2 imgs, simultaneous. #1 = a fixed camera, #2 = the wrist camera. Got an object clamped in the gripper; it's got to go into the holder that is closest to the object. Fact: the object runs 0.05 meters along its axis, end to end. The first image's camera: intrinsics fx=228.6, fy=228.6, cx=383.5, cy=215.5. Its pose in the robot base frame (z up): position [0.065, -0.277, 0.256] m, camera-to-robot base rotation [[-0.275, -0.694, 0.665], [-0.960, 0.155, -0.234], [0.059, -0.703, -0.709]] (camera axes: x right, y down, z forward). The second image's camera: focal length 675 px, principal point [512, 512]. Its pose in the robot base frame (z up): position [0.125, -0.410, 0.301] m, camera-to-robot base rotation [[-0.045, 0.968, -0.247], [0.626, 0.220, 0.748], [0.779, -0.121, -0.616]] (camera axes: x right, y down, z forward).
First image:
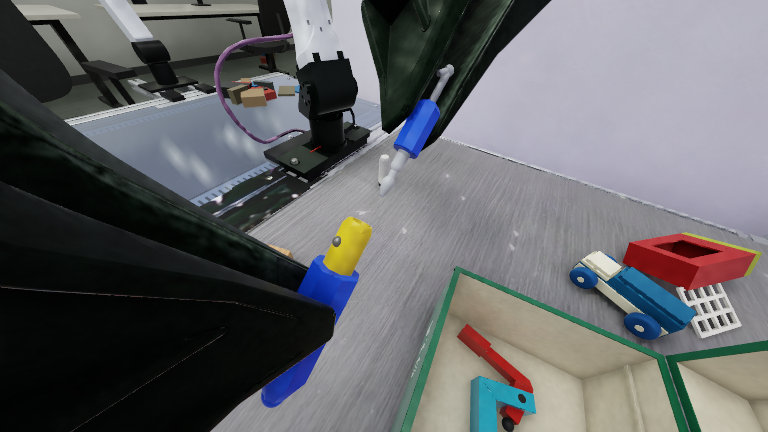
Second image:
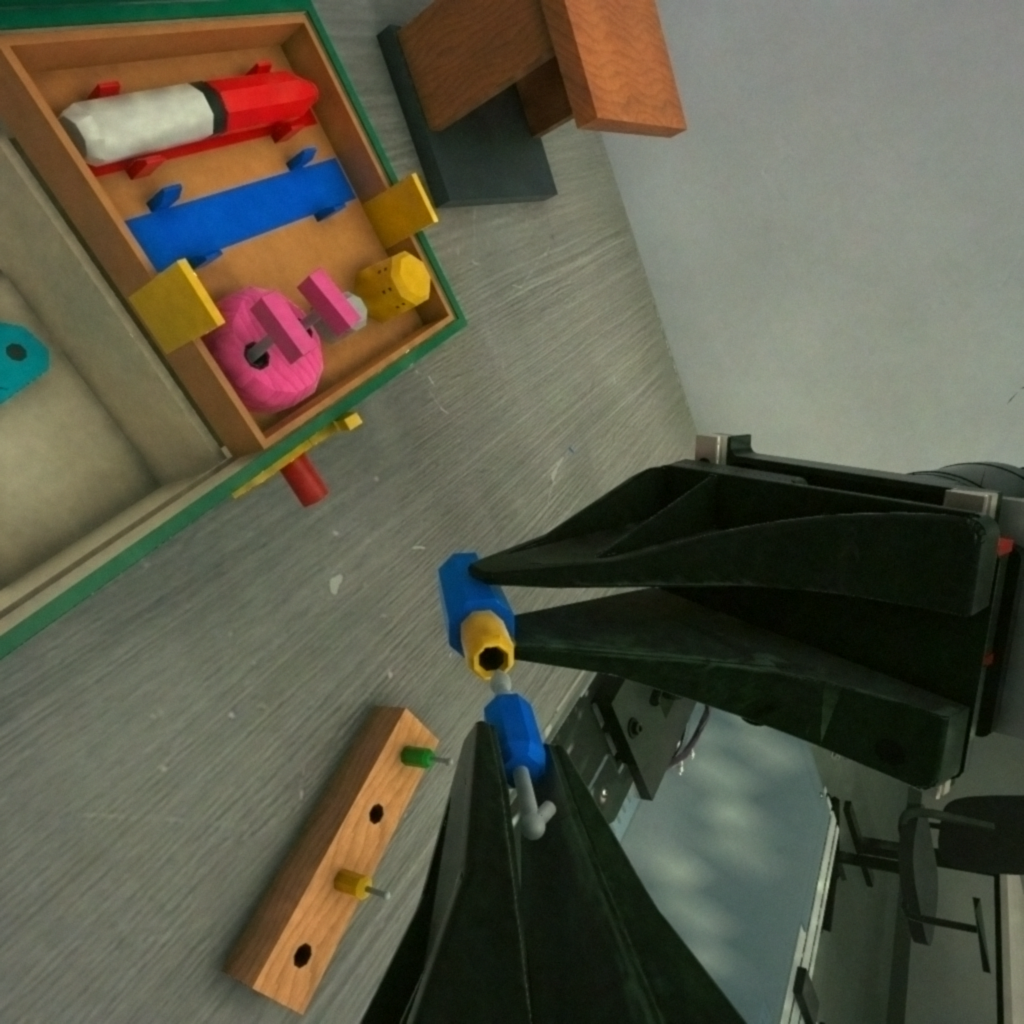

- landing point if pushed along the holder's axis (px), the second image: [491, 649]
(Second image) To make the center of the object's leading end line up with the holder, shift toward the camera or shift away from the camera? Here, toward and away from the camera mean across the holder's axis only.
away
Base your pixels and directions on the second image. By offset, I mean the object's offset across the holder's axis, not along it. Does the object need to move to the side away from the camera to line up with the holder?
Yes
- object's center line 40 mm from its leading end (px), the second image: [524, 791]
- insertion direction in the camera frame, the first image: [-0.46, 0.89, 0.03]
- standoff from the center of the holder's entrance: 11.4 mm
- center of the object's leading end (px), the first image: [381, 196]
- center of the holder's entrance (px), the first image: [360, 222]
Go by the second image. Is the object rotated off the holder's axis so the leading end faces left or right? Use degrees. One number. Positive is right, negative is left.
1
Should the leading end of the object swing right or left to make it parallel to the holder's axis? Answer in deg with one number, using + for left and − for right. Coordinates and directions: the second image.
1
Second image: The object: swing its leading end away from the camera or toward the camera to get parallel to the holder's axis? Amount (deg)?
toward, 1 deg
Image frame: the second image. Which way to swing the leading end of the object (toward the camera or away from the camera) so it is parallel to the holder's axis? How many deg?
toward, 1 deg
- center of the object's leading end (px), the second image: [497, 672]
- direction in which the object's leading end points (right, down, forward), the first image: [-0.47, 0.88, 0.02]
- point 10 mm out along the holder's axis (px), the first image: [373, 197]
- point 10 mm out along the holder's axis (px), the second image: [497, 682]
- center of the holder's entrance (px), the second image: [492, 661]
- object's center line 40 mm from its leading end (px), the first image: [437, 91]
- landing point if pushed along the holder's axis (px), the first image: [365, 225]
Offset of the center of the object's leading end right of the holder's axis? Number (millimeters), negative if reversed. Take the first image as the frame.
2.2
